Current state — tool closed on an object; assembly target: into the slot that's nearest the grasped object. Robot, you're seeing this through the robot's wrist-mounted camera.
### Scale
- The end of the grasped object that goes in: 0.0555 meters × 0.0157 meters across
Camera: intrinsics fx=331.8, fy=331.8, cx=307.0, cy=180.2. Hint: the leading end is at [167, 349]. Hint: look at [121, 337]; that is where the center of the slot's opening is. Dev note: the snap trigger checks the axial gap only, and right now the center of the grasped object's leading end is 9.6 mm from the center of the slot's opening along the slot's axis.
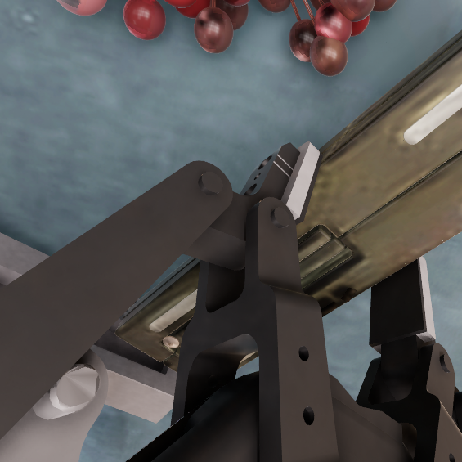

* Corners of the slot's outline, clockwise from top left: [77, 299], [177, 345], [165, 375], [54, 328]
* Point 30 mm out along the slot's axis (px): [146, 305]
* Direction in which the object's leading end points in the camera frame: [-0.74, 0.59, 0.33]
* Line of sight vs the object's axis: 38 degrees
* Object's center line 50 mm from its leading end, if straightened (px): [216, 294]
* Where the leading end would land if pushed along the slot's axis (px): [159, 358]
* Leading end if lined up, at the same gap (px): [129, 327]

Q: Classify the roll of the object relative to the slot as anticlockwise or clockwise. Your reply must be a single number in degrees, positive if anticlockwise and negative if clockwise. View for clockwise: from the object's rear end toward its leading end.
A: -1

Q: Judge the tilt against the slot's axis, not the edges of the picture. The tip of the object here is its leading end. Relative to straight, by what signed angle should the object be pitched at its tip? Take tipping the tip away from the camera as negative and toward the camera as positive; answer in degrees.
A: -3°

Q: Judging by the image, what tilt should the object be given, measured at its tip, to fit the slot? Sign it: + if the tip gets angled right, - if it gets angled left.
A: 9°

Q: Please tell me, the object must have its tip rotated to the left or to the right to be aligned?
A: To the right.

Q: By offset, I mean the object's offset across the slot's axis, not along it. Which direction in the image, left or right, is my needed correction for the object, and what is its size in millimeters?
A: Left, 21.6 mm

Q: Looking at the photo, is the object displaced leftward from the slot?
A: No
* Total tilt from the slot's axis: 10 degrees
